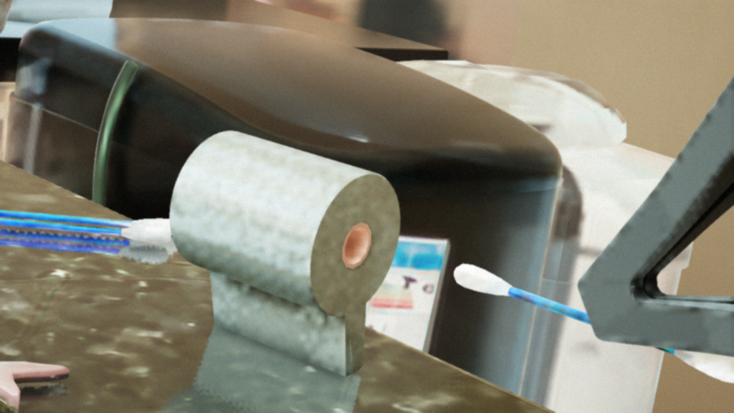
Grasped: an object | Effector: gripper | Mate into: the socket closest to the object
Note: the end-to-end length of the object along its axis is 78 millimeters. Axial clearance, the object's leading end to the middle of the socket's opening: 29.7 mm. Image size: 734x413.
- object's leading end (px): x=456, y=271
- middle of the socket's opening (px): x=356, y=245
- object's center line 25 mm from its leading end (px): x=540, y=301
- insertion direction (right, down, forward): [-0.79, -0.25, 0.55]
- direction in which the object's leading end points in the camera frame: [-0.75, -0.25, 0.61]
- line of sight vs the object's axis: 57°
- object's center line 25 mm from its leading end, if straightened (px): x=544, y=301
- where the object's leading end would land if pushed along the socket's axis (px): x=360, y=239
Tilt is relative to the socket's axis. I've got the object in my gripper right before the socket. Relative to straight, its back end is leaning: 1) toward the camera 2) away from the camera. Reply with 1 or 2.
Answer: 1
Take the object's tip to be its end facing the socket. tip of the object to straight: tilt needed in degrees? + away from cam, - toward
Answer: -4°
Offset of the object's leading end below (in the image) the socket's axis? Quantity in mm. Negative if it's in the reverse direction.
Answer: -1.7
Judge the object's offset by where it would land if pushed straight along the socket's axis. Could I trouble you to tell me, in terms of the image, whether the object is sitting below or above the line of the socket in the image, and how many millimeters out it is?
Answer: Above, 1.7 mm
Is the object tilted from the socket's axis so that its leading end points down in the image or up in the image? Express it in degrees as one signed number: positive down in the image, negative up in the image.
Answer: -1
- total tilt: 4°
